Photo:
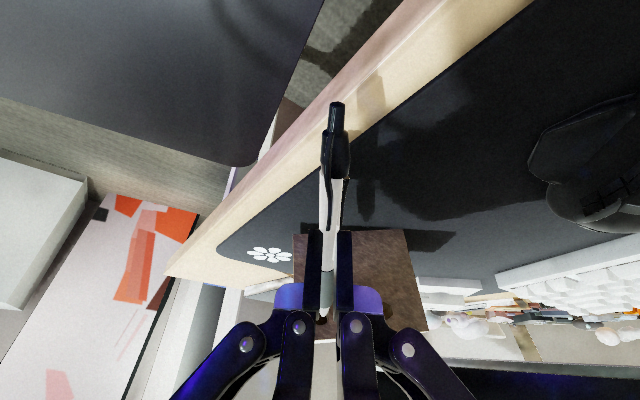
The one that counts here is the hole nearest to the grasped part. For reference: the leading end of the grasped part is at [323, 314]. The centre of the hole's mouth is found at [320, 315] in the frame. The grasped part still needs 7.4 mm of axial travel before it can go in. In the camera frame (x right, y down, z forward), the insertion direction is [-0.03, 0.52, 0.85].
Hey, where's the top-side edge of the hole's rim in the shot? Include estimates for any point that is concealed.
[320, 305]
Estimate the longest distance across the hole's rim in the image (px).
19
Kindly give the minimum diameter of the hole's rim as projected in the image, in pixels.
18
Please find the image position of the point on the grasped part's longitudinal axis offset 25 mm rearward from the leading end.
[324, 294]
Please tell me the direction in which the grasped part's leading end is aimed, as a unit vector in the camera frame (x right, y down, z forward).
[-0.03, 0.78, 0.62]
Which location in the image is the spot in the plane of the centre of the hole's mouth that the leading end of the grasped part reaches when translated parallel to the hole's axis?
[322, 315]
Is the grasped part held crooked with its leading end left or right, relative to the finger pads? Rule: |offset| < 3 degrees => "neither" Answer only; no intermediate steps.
neither
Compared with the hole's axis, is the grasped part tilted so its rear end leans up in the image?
yes
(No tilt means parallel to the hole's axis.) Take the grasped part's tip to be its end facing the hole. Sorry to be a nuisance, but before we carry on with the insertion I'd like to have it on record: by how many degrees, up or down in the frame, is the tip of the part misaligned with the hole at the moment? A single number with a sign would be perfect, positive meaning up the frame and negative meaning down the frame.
-20°
